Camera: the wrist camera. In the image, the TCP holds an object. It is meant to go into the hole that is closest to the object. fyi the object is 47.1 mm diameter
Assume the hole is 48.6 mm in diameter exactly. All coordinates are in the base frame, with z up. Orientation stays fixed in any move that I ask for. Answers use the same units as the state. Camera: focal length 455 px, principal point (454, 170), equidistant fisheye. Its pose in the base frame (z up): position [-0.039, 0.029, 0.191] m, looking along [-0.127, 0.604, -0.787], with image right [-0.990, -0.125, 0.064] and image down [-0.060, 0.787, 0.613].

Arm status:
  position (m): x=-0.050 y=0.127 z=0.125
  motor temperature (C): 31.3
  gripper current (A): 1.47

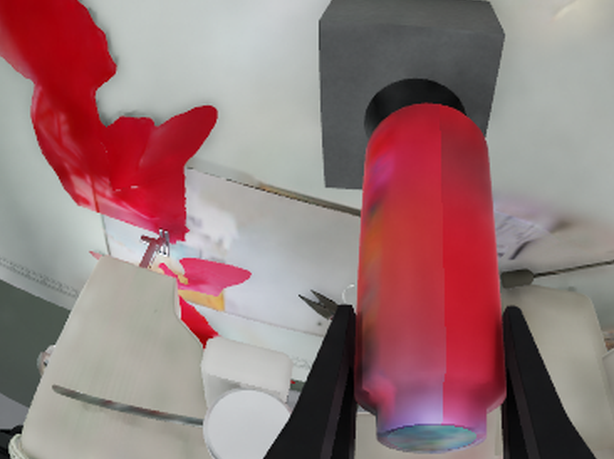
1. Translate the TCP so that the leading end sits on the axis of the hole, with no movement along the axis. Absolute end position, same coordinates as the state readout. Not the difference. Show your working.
Now at x=-0.050 y=0.127 z=0.125
Move by x=0.004 y=0.011 z=0.000
x: -0.050 + 0.004 = -0.046
y: 0.127 + 0.011 = 0.138
z: 0.125 + 0.000 = 0.125
=> x=-0.046 y=0.138 z=0.125
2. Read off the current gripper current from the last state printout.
1.47 A
